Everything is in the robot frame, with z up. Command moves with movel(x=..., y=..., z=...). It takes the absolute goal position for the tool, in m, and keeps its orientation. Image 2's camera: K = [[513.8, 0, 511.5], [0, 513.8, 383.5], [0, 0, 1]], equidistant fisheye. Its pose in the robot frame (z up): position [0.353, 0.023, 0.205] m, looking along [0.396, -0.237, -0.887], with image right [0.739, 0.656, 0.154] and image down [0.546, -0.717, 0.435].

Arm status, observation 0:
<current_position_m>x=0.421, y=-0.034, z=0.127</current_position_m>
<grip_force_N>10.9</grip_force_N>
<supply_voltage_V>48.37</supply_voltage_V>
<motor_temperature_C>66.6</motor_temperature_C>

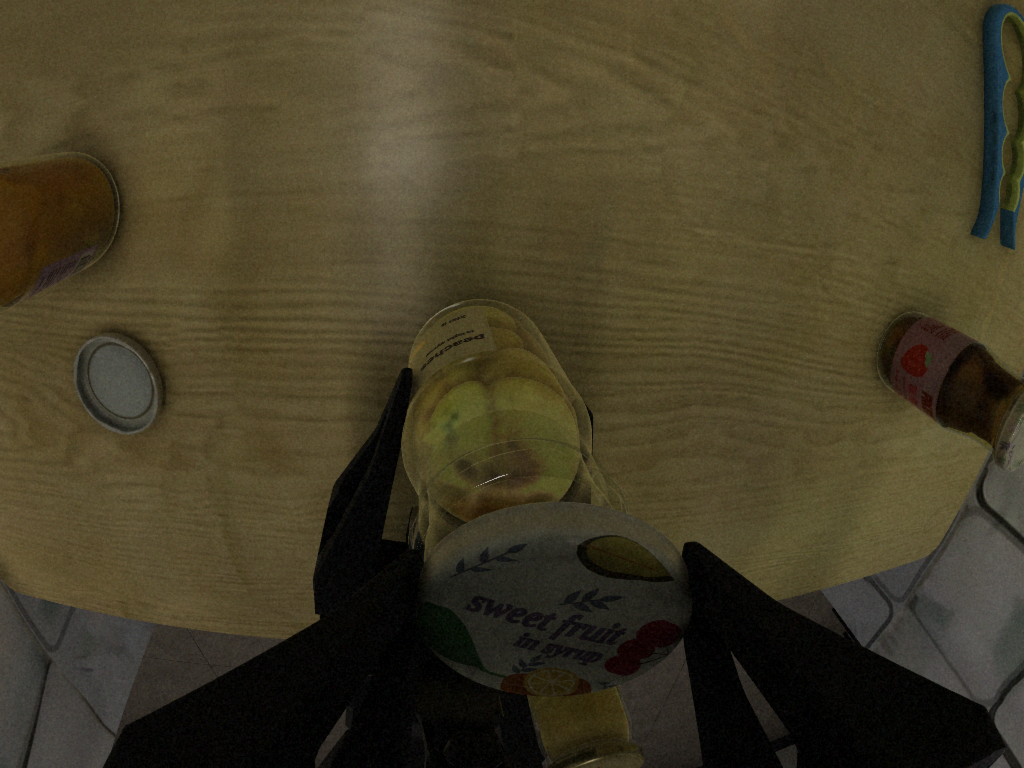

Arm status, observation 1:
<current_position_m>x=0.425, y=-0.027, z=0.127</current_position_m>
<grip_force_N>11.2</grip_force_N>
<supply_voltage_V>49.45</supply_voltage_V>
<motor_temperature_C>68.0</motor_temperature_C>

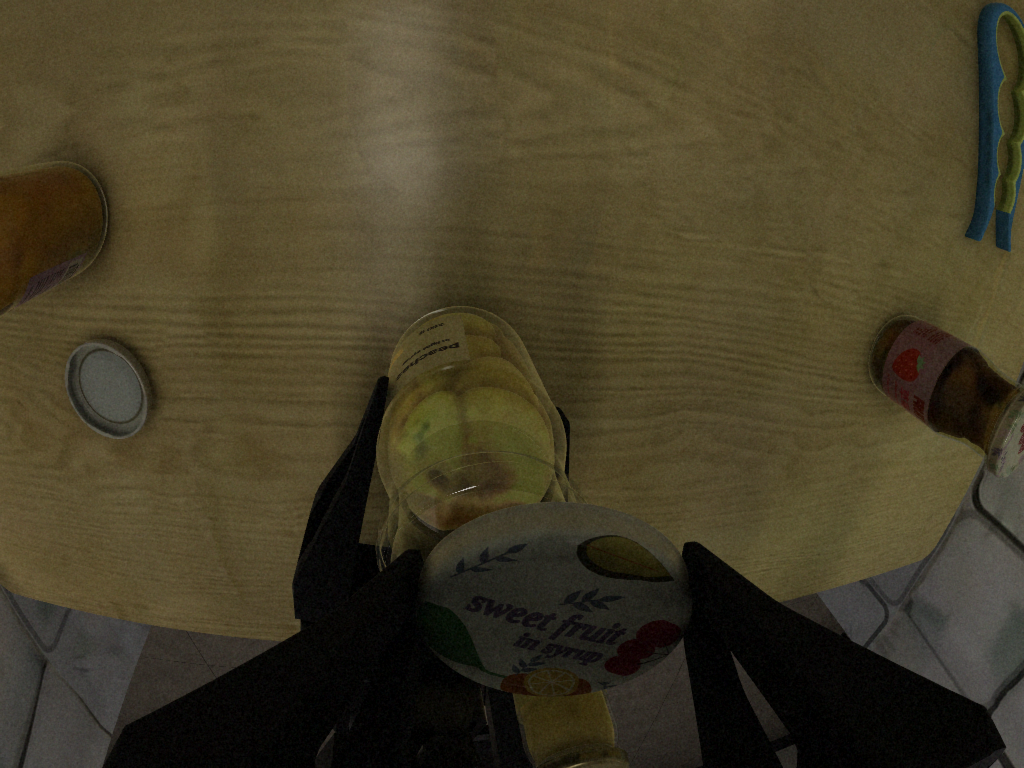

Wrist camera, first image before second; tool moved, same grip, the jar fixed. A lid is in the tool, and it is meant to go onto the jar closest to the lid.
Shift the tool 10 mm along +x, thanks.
movel(x=0.435, y=-0.027, z=0.127)

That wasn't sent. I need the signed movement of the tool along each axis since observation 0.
x=0.004, y=0.007, z=0.000
